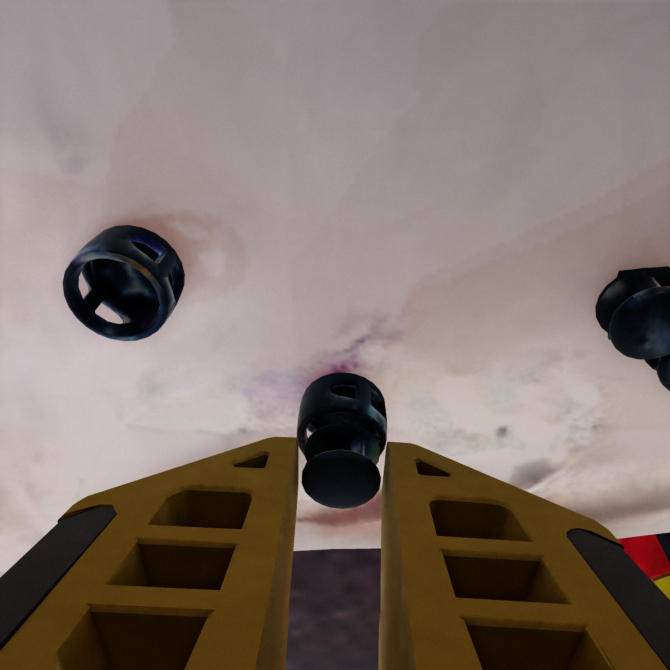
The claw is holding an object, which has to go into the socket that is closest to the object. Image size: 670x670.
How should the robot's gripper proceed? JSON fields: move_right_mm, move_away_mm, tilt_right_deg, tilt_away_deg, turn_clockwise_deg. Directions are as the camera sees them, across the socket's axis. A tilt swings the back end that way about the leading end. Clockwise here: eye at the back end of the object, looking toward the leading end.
{"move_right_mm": -0.2, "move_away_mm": 0.0, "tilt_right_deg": 0, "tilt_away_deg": -1, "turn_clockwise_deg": 0}
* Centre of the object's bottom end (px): (342, 450)
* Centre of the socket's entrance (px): (341, 441)
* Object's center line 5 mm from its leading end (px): (341, 471)
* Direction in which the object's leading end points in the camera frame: [0.04, -0.57, 0.82]
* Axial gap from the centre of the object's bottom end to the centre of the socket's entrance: 2.1 mm
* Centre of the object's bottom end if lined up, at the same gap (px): (340, 450)
